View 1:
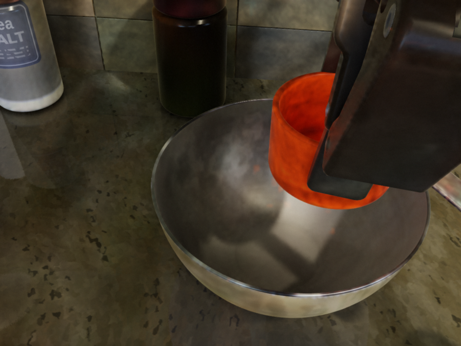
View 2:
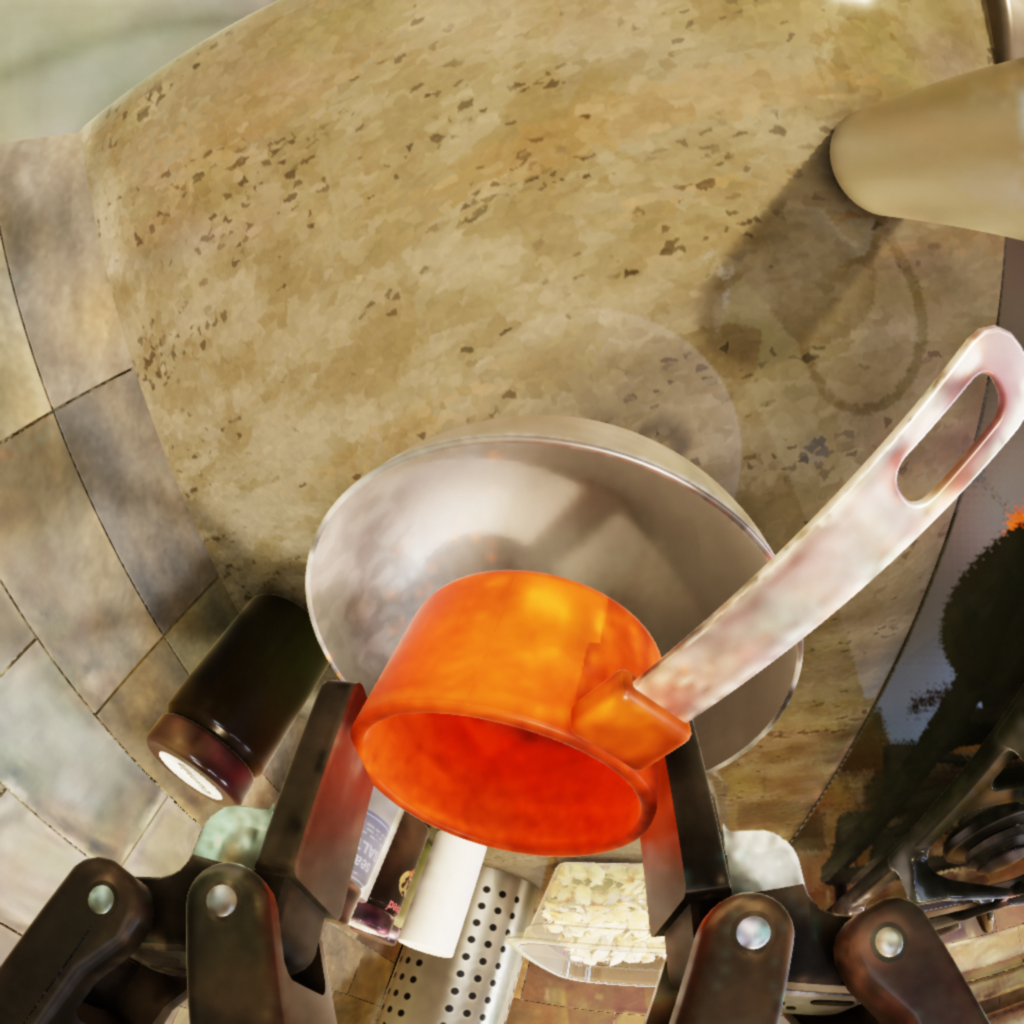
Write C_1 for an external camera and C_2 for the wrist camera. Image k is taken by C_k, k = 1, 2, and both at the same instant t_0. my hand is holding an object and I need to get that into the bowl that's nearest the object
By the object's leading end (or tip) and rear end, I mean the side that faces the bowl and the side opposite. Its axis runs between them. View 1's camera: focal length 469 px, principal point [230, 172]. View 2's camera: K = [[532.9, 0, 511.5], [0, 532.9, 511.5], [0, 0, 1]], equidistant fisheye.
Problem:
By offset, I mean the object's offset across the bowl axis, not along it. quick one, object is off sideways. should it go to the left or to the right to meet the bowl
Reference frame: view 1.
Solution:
to the left

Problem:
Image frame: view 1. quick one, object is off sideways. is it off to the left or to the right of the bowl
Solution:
to the right
